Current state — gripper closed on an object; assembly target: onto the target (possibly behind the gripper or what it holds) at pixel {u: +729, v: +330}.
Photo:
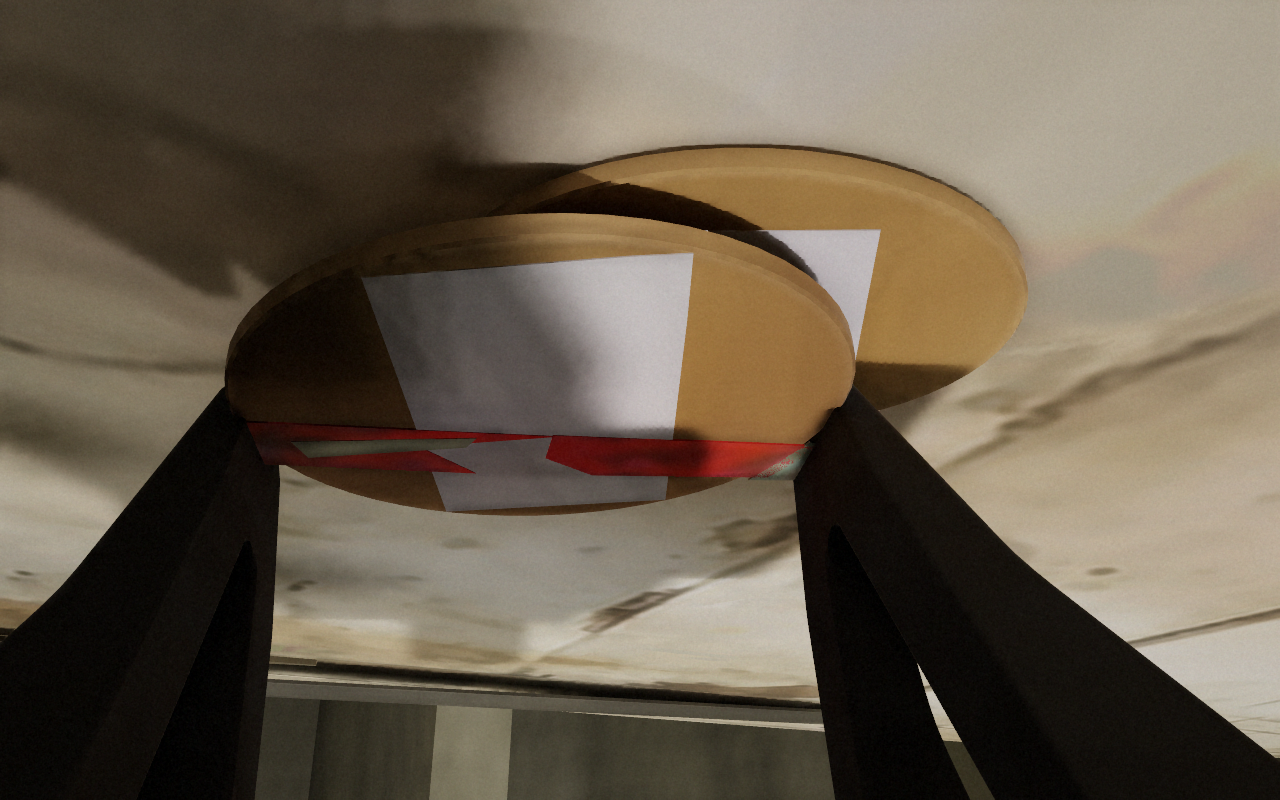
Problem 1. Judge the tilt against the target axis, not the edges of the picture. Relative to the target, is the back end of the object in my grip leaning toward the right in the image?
Yes

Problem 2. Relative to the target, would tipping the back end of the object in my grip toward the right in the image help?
No

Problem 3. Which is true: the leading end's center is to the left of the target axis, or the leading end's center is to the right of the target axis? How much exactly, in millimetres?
Left, 17.1 mm

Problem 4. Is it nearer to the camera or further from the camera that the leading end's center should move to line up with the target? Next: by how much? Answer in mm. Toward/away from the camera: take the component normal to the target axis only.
Further, 4.2 mm

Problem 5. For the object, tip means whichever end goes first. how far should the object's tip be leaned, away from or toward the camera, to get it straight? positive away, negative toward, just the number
-3.6°

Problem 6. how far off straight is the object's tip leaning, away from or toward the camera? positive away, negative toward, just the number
+3.6°
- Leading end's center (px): (547, 389)
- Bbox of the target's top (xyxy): [440, 171, 1029, 430]
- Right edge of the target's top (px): (1017, 336)
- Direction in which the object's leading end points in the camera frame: [-0.07, -0.90, 0.43]
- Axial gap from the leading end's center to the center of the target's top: 8.4 mm
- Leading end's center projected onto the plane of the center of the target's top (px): (551, 307)
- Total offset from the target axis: 17.6 mm
